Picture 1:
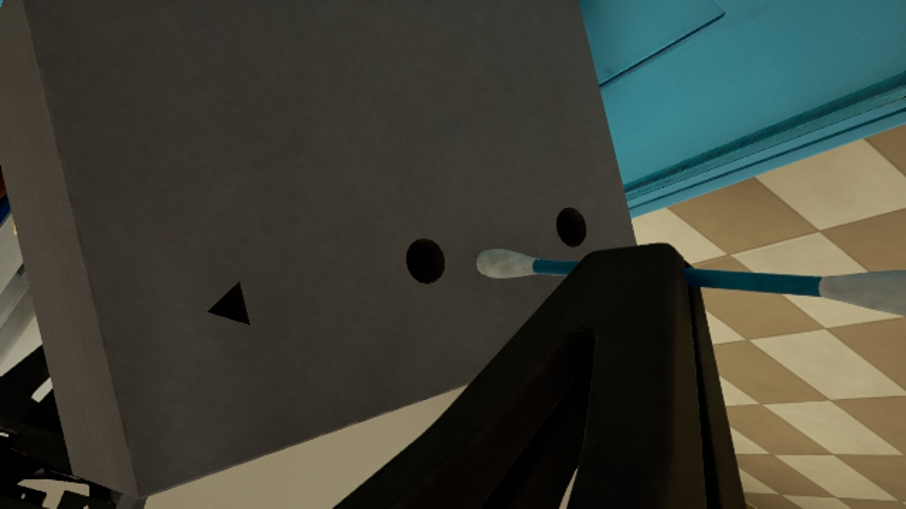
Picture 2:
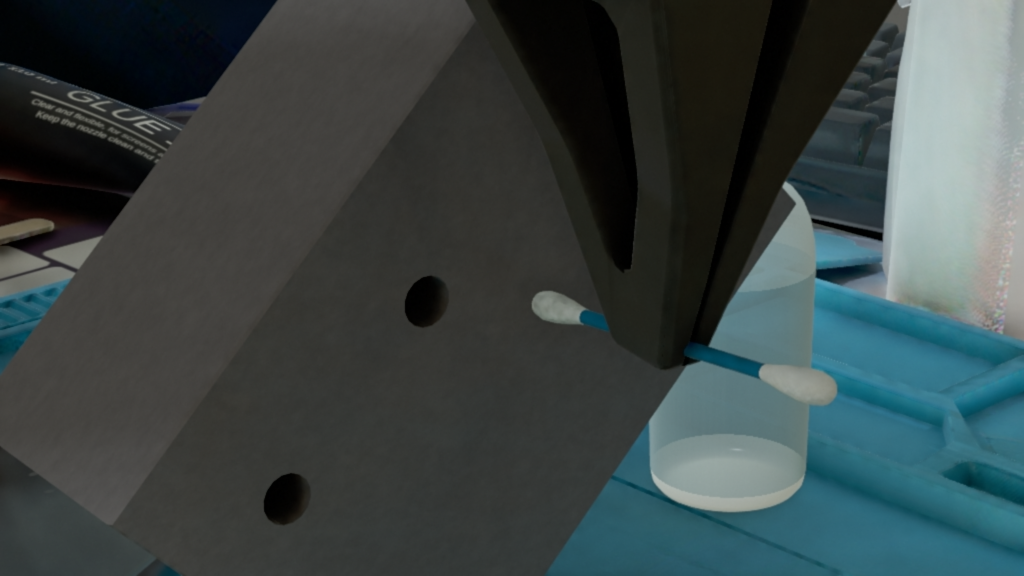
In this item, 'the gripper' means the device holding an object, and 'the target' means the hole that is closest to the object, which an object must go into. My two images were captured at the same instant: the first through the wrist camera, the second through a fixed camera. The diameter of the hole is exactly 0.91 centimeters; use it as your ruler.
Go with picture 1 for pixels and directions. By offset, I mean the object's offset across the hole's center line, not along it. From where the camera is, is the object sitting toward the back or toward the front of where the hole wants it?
front
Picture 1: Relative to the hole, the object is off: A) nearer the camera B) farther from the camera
A
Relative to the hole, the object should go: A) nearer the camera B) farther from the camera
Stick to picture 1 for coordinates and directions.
B
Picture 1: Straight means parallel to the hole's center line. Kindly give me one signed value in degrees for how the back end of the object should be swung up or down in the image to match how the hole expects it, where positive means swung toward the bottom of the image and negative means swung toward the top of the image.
-10.2°
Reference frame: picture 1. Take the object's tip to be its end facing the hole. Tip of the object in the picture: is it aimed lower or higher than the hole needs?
higher
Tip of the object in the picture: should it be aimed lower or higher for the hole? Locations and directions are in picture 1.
lower
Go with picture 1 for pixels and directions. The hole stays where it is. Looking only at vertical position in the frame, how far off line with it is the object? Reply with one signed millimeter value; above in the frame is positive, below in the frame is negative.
-2.5 mm
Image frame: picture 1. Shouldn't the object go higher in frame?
Yes
